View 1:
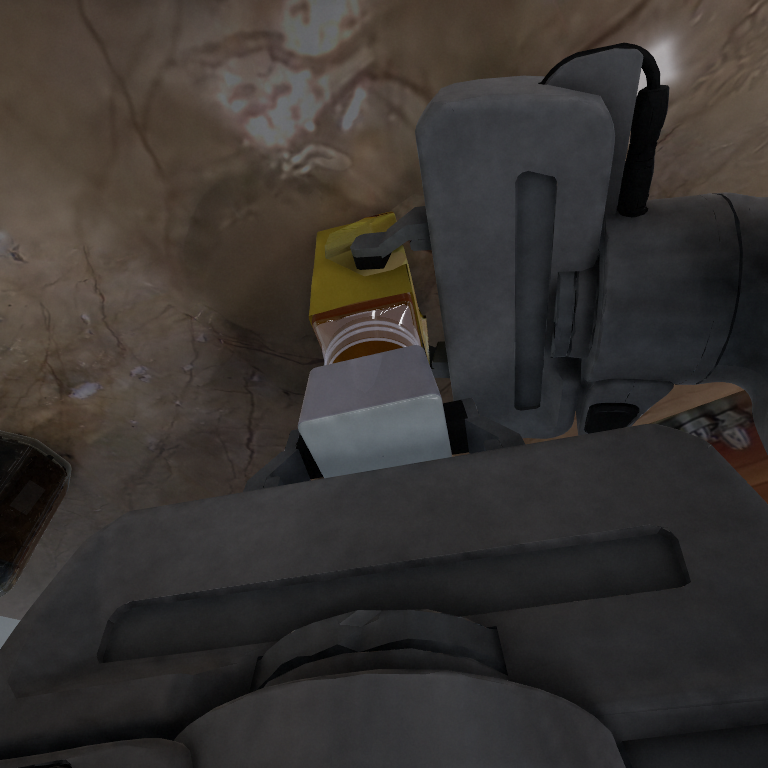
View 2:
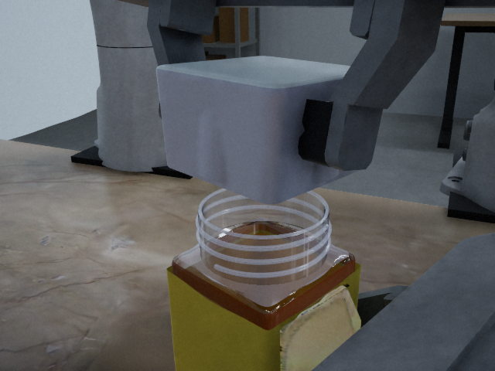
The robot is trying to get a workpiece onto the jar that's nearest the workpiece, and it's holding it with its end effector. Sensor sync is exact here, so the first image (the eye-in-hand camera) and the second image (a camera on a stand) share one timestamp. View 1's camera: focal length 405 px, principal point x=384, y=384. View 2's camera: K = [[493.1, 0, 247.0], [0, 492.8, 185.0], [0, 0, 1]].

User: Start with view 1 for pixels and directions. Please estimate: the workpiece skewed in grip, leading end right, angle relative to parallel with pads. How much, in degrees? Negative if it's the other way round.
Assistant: -1
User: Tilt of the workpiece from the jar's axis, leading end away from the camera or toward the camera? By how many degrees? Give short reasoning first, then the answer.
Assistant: If it were straight, the workpiece would be seen about 45° from end-on
It's seen about 42° from end-on
Its rear end leans 45 - 42 = 3° toward the camera, so its leading end points away from the camera
=> 3° away
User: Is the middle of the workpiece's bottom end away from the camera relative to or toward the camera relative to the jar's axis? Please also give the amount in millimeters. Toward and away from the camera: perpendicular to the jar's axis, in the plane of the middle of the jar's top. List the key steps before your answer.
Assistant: View 1: leading end at x=377, y=398, jar at x=374, y=377
View 2: leading end at x=265, y=166, jar at x=263, y=205
Let g be the gap along the axis, d the offset away from view 1's camera, and s the offset to the right in view 1
s ≈ 0.5 mm
In view 1 it looks 9.9 mm out along the axis: 0.67 g + 0.74 d = 9.9
In view 2 it looks 13.8 mm out along the axis: 0.91 g - 0.26 d - 0.33 s = 13.8
Solving: g = 15.2 mm, d = -0.4 mm
=> 0.4 mm toward
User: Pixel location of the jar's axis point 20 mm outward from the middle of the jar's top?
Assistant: x=377, y=406
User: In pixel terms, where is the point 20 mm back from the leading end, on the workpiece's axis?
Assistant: x=380, y=429
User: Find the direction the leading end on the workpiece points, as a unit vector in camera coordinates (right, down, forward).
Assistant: [-0.07, -0.64, 0.76]
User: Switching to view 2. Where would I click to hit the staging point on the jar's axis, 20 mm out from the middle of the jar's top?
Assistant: x=262, y=154
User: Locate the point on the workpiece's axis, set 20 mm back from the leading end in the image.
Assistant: x=266, y=111
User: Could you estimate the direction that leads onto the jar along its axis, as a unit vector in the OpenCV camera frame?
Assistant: [0.02, 0.92, 0.38]
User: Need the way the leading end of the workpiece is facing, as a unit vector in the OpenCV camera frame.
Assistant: [-0.02, 0.94, 0.35]
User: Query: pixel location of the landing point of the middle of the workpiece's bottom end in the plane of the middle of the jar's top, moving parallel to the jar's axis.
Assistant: x=265, y=205
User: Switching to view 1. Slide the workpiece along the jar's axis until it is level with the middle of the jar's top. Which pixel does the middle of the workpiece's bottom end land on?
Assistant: x=375, y=376
